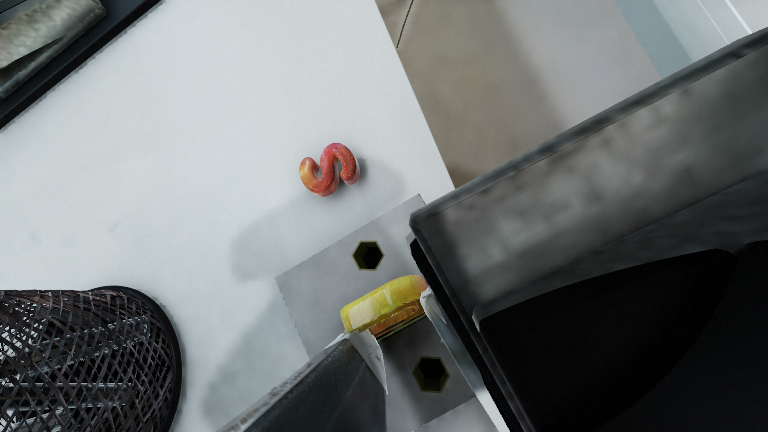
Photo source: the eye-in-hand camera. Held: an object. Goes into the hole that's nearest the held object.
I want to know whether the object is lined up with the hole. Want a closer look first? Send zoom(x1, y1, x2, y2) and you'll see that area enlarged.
zoom(290, 200, 470, 380)
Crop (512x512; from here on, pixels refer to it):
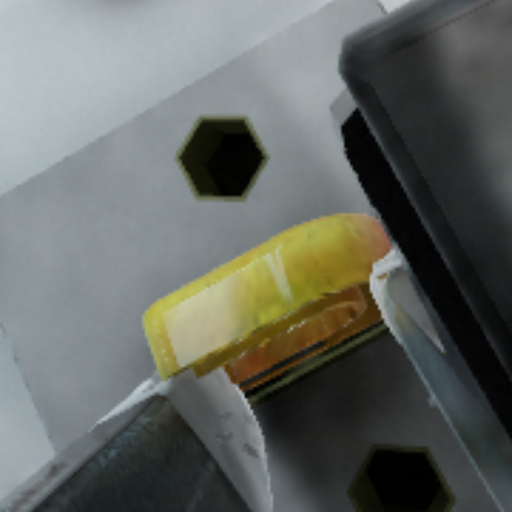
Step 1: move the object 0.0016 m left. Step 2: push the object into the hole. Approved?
Not yet. Tilt the object's tail end 10 degrees right and 11 degrees down in the image, pivoting on its leading end. Then make that move, and guide it straight in.
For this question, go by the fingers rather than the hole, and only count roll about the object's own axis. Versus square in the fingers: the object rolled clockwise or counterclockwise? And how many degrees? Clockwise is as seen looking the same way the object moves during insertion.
0 degrees
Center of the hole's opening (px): (306, 317)
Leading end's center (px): (318, 316)
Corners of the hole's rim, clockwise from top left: (180, 335), (389, 216), (437, 299), (222, 420)
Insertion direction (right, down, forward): [0.18, 0.21, 0.96]
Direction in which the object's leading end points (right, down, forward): [0.34, 0.38, 0.86]
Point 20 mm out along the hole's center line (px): (275, 334)
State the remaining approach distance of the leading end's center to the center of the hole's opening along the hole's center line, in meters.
Hard to tell from nearly end-on: about 0.0000 to 0.0060 m. A side view would settle it.
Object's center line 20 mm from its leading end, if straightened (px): (289, 332)
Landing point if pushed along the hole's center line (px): (320, 315)
